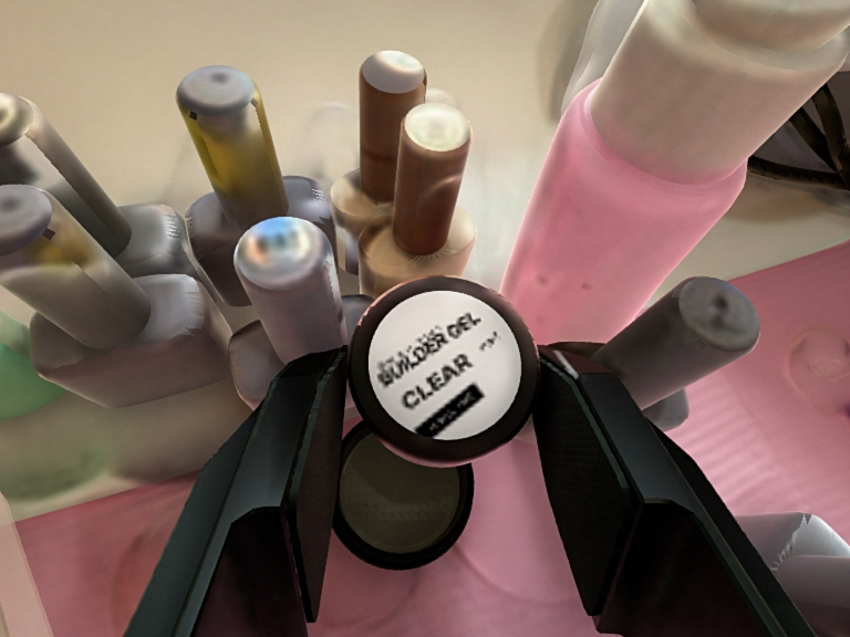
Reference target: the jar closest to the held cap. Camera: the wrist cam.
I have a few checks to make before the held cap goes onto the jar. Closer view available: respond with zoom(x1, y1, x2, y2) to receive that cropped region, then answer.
zoom(130, 157, 610, 637)
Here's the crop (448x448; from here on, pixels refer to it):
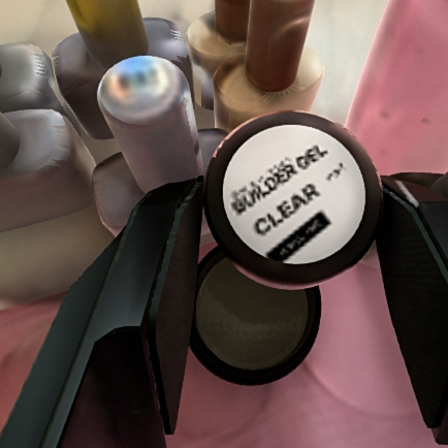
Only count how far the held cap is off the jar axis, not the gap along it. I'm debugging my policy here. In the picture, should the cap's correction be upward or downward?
Downward
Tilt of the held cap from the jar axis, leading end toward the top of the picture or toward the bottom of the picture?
up
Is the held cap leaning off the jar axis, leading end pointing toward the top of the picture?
yes
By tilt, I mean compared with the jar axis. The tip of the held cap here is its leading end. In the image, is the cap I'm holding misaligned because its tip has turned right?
Yes
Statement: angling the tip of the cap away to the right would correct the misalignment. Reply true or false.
false
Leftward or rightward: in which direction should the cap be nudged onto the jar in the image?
Leftward
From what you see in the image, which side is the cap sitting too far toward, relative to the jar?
The right
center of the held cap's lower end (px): [289, 207]
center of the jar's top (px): [254, 301]
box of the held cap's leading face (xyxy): [210, 134, 367, 289]
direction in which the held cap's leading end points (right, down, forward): [-0.05, 0.33, 0.94]
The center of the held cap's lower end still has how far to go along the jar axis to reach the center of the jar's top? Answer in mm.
Hard to tell from nearly end-on: roughly 4 to 16 mm. A look from the side would help.
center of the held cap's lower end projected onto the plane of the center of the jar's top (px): [282, 221]
